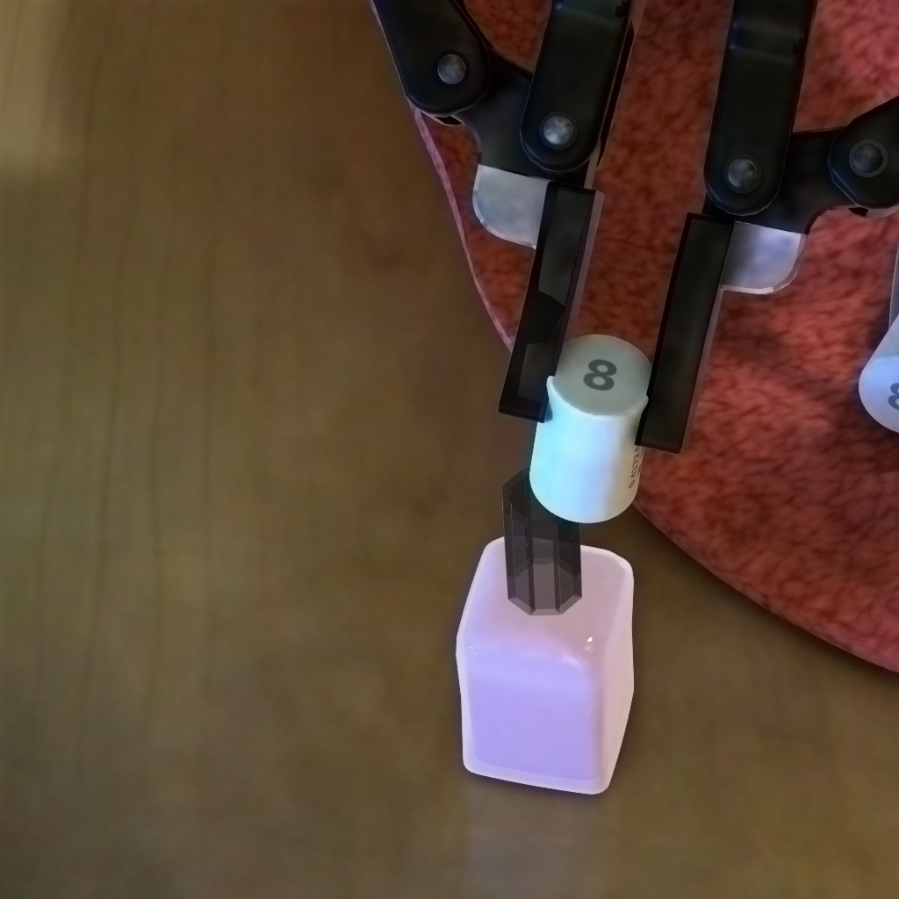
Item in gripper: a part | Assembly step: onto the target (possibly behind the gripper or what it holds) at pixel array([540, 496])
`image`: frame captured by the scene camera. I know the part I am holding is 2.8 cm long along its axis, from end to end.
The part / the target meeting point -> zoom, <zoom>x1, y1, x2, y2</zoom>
<zoom>390, 290, 730, 630</zoom>
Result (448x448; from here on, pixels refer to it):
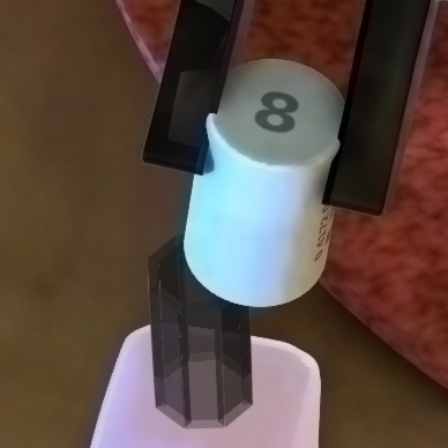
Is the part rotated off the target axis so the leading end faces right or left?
left
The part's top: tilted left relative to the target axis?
no
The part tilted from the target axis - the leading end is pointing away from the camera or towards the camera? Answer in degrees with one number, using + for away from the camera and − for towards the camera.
+5
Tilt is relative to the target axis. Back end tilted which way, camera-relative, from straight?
Toward the camera.
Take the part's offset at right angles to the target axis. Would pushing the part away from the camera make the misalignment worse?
No
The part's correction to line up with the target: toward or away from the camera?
Away
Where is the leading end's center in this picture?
[255, 249]
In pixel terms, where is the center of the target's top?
[198, 271]
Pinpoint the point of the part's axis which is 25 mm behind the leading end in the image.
[275, 124]
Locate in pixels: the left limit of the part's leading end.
[183, 247]
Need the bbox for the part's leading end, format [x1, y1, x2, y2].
[183, 192, 325, 307]
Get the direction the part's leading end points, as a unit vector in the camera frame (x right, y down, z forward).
[-0.06, 0.60, 0.80]
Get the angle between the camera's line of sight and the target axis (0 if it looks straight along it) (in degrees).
41 degrees
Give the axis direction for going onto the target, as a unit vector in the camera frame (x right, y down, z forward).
[0.05, 0.66, 0.75]
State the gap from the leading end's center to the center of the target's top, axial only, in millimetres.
6.5 mm
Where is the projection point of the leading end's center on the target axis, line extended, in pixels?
[197, 237]
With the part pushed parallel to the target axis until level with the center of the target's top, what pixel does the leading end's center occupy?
[255, 283]
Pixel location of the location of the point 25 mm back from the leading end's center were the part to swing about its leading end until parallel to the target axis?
[252, 112]
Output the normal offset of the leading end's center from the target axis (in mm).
7.5 mm
